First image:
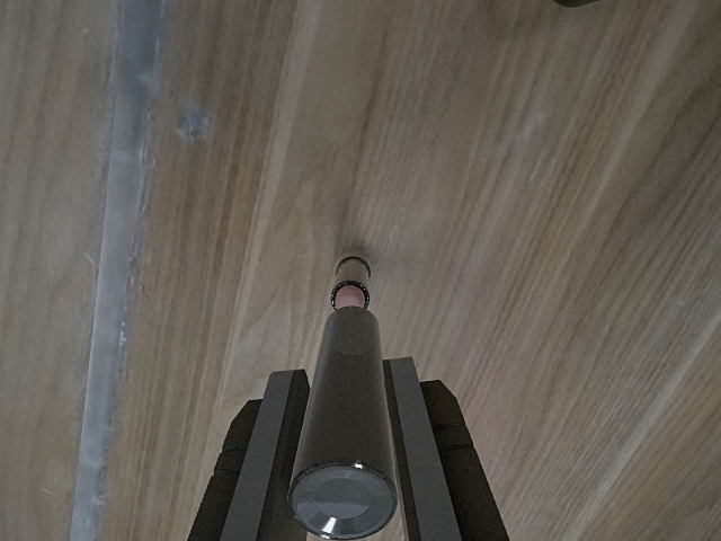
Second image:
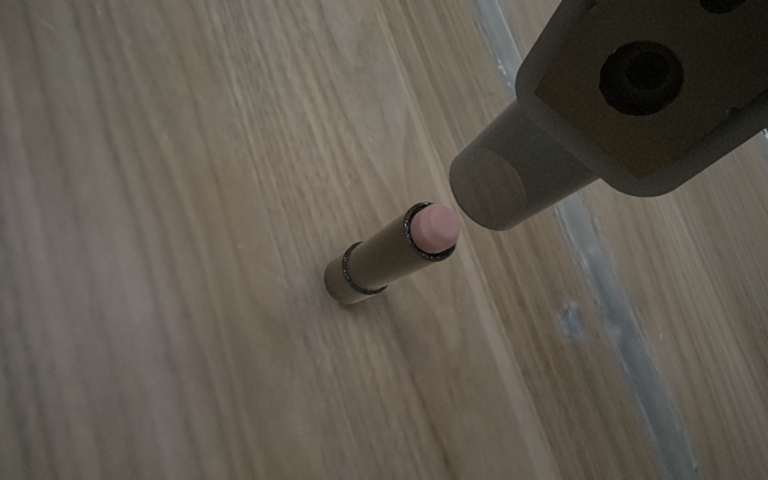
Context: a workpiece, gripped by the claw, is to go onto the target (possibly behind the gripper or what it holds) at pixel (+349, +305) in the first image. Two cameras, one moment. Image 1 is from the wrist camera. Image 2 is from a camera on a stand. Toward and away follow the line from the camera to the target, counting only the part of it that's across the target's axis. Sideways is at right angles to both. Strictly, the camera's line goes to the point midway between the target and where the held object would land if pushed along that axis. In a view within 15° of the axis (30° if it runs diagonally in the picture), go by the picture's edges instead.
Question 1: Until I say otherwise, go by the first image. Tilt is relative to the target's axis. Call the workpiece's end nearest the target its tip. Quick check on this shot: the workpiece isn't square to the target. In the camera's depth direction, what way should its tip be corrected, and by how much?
Away from the camera, 4°
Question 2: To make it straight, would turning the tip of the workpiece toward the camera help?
No
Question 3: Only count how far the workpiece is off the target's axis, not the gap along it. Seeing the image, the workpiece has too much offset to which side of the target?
The right
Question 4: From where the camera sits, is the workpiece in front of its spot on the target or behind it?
behind
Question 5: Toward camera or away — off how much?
1.7 mm away from the camera.
